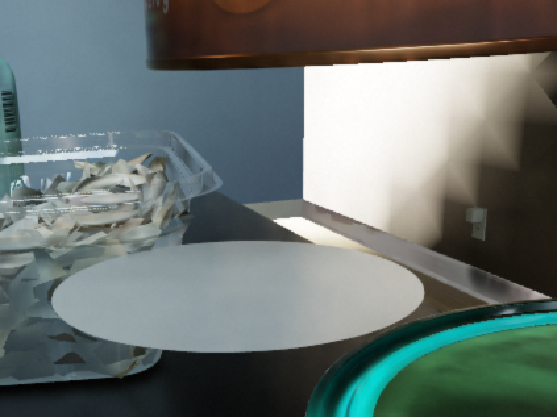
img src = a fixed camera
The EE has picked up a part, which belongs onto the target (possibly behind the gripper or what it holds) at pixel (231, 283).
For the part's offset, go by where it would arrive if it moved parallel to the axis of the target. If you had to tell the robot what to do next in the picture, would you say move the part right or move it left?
I'd say move it left.
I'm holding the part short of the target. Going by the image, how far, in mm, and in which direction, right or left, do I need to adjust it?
25.3 mm, left
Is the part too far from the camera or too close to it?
Too far from the camera, by 14.8 mm.
